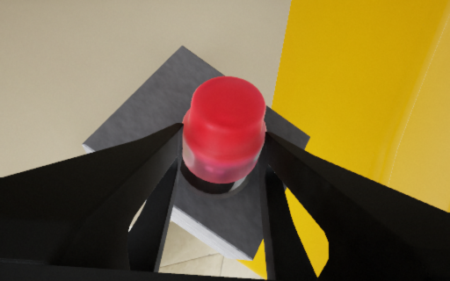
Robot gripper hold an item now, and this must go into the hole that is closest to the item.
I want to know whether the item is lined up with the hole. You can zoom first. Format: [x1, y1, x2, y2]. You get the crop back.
[130, 50, 310, 230]
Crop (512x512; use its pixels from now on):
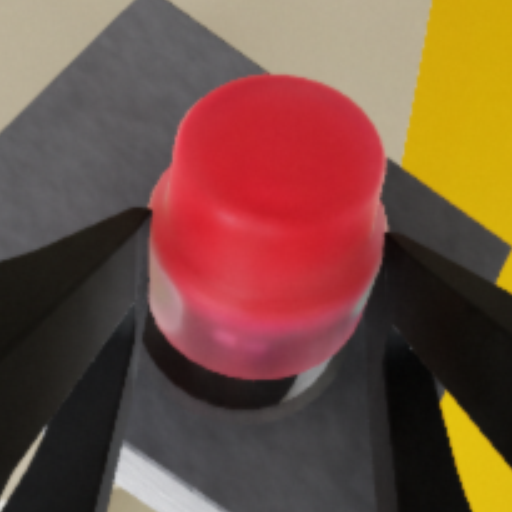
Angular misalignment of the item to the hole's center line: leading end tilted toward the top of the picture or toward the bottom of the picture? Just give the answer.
down
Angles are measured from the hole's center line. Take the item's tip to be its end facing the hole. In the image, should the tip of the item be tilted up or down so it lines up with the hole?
up
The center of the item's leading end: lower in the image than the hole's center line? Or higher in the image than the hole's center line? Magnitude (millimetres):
higher, 1 mm
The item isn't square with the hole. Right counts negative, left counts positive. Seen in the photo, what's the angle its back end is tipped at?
10.2°
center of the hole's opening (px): (242, 300)
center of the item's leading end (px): (257, 281)
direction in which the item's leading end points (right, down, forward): [-0.11, 0.62, 0.77]
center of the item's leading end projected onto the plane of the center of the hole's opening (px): (244, 296)
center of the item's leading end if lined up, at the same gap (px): (255, 285)
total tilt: 19.3°
